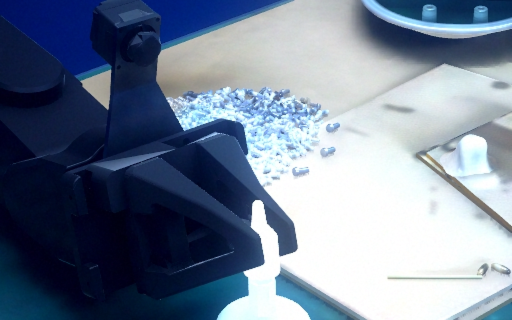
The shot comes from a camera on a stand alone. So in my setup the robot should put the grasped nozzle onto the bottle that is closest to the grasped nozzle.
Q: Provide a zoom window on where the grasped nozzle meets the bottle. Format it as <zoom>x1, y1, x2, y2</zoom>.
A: <zoom>190, 160, 350, 320</zoom>
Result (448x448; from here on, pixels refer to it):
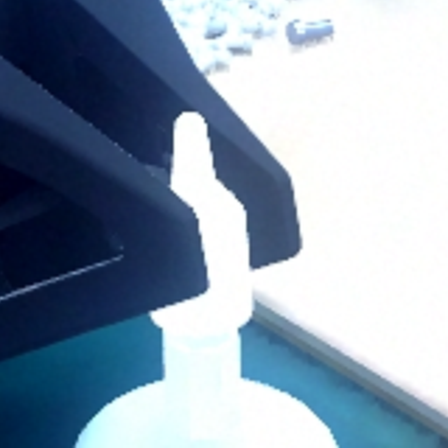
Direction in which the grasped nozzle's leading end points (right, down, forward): [0.02, 0.89, 0.45]

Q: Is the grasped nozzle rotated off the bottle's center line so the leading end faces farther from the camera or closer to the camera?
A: Closer
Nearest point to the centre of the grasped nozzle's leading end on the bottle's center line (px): (201, 310)
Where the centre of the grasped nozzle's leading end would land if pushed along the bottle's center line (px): (201, 332)
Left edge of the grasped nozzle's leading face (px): (149, 311)
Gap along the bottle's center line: 4 mm
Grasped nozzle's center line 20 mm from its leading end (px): (198, 204)
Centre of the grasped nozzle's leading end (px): (201, 309)
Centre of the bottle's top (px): (201, 332)
